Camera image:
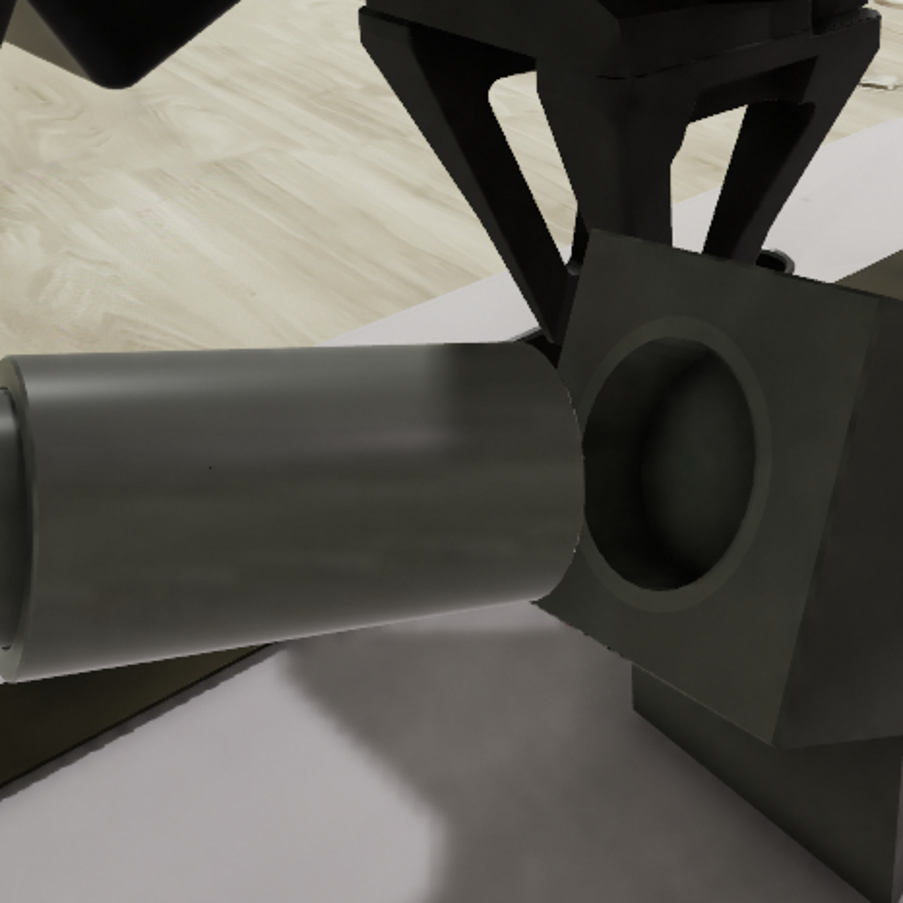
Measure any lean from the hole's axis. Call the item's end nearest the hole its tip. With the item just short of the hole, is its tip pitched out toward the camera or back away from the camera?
Out toward the camera
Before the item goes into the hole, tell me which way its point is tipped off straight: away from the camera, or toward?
Toward
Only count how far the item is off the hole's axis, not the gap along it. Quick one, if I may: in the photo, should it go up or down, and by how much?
Up, 2.4 mm
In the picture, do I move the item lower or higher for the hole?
Move it higher in the picture.
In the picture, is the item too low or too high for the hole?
It's too low in the picture.
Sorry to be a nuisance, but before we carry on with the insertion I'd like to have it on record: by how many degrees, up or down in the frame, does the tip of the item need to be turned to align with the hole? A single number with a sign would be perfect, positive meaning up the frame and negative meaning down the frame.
-9°
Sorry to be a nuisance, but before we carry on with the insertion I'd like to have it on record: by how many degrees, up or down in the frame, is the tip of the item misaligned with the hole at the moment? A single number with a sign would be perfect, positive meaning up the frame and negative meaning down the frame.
+9°
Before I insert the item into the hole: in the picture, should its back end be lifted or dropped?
Lifted
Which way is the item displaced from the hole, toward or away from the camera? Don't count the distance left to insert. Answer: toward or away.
toward
